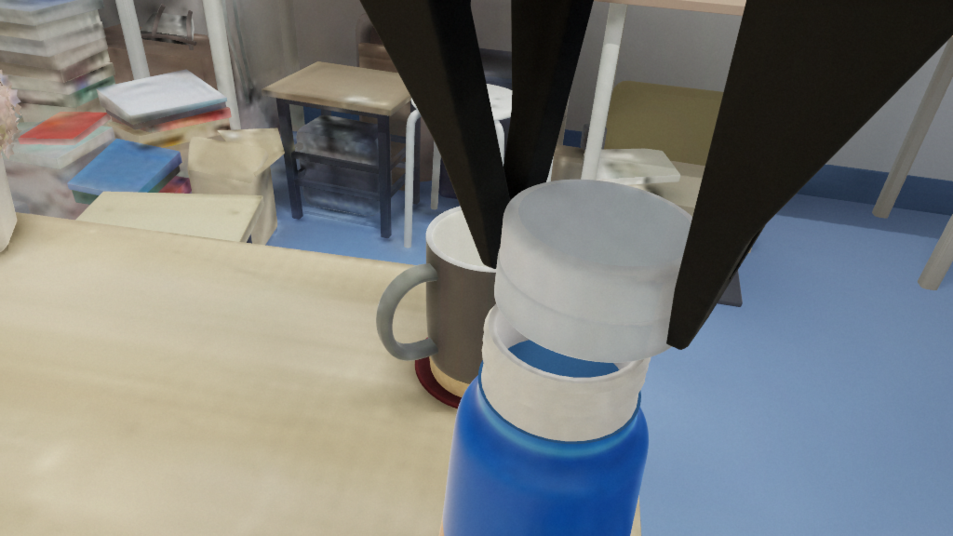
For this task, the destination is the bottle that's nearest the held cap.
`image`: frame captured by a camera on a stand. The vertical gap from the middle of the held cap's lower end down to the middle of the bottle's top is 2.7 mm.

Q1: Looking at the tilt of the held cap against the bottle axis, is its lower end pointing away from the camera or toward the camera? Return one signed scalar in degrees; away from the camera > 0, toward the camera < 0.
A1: -1
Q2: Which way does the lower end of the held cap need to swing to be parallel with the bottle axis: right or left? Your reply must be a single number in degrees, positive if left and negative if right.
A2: -1
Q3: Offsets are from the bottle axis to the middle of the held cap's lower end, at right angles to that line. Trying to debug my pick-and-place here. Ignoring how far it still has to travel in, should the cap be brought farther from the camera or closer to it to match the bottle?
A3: Closer
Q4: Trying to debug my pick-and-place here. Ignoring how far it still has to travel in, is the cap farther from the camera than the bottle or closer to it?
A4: Farther
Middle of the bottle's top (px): [568, 327]
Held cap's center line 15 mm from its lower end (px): [601, 241]
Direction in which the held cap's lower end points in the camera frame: [-0.08, 0.84, 0.54]
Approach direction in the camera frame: [-0.06, 0.84, 0.54]
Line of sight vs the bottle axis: 53°
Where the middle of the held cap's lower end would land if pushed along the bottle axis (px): [586, 311]
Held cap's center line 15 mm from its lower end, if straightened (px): [599, 241]
